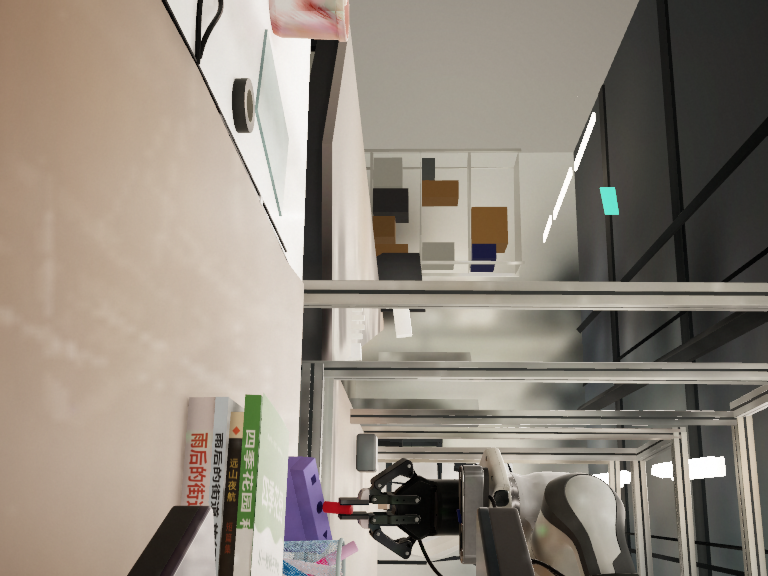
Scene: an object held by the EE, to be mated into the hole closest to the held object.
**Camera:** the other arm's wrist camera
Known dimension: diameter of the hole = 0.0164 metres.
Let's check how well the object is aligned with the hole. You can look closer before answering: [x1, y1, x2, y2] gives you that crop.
[280, 460, 380, 560]
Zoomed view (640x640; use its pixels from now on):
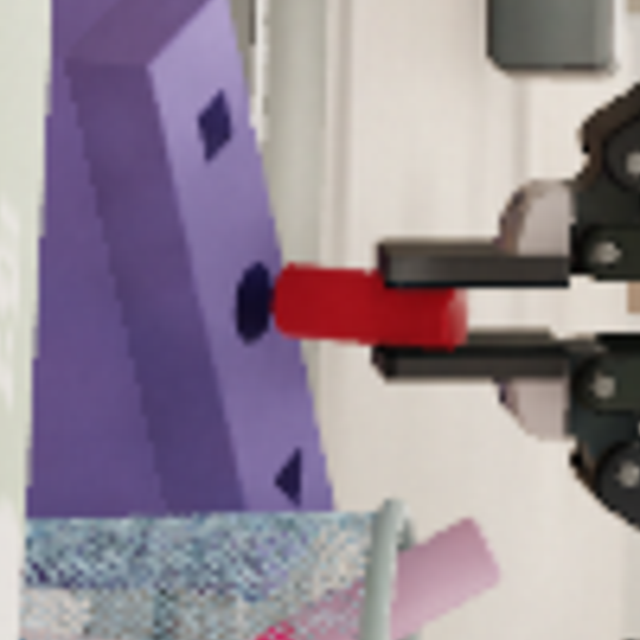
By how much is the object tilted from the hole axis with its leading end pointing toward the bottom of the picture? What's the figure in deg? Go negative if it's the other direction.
2
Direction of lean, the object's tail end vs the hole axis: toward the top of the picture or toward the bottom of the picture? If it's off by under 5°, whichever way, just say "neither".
neither
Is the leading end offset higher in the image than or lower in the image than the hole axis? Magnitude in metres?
0.0015 m higher
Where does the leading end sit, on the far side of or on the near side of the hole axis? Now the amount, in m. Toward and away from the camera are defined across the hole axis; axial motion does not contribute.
Unclear from this view: probably between 0.0050 m to the near side and 0.0070 m to the far side. A closer look or another angle would help.
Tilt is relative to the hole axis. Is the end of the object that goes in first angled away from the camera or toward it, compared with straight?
toward
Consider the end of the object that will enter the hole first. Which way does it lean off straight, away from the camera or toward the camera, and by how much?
Toward the camera, 7°
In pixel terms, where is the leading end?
(282, 299)
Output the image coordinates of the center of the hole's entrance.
(254, 303)
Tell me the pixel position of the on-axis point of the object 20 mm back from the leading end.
(371, 307)
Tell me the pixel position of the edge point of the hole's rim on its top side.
(259, 262)
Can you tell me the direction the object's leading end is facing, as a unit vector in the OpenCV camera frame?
[-0.95, 0.00, 0.32]
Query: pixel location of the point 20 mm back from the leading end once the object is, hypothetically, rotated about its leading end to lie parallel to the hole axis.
(366, 309)
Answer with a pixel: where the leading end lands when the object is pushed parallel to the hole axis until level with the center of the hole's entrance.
(259, 296)
